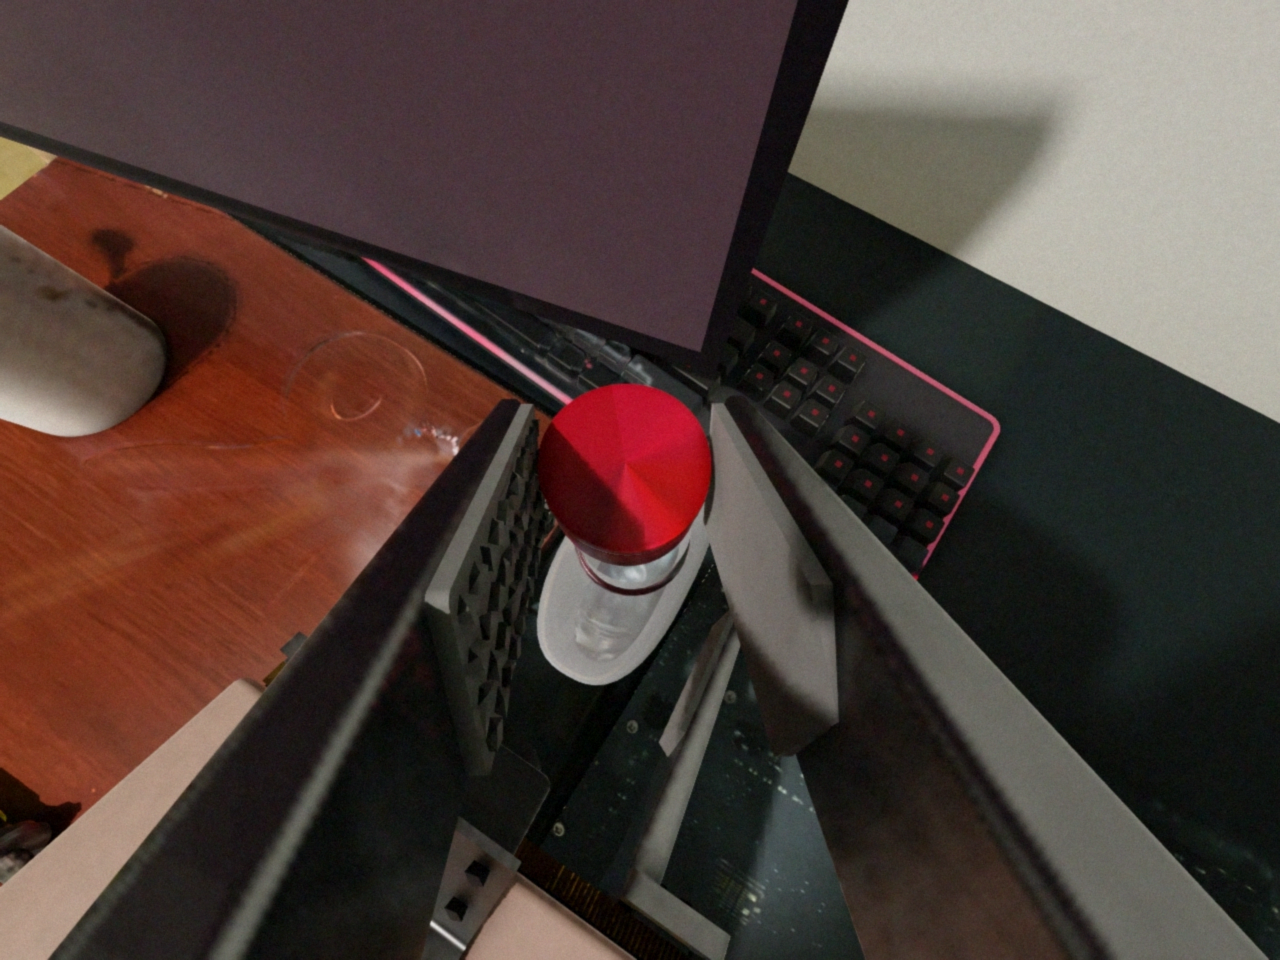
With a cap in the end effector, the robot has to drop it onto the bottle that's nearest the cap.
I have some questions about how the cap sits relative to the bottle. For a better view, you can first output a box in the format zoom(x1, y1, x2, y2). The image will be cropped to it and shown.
zoom(510, 370, 760, 620)
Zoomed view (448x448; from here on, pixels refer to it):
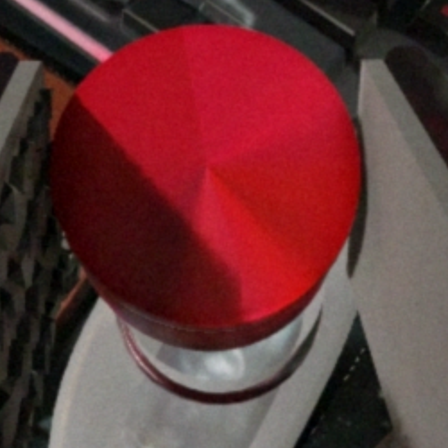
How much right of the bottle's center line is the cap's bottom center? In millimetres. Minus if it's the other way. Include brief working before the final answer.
Bottom at x=207, y=215, bottle at x=221, y=274
Gap along the axis ≈ 8.1 mm
Pushed straight on, it lands at x=207, y=232
Its miss has a component of 13.7 px left
Scale that way ≈ 8.3 px/mm
Offset = 13.7 / 8.3 = 1.7 mm
Answer: -1.7
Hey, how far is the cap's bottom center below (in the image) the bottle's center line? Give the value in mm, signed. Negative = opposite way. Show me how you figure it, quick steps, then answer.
Bottom at x=207, y=215, bottle at x=221, y=274
Gap along the axis ≈ 8.1 mm
Pushed straight on, it lands at x=207, y=232
Its miss has a component of 41.9 px up in the image
Scale that way ≈ 8.11 px/mm
Offset = 41.9 / 8.11 = 5.2 mm
Answer: -5.2
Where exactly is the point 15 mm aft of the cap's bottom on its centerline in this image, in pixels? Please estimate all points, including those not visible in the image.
x=207, y=175
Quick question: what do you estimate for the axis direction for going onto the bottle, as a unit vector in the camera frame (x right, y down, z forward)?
[-0.03, 0.28, 0.96]
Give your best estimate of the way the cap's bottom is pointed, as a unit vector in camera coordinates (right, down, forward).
[-0.03, 0.27, 0.96]
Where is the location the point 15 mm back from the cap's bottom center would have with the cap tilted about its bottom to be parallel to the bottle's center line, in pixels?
x=207, y=174
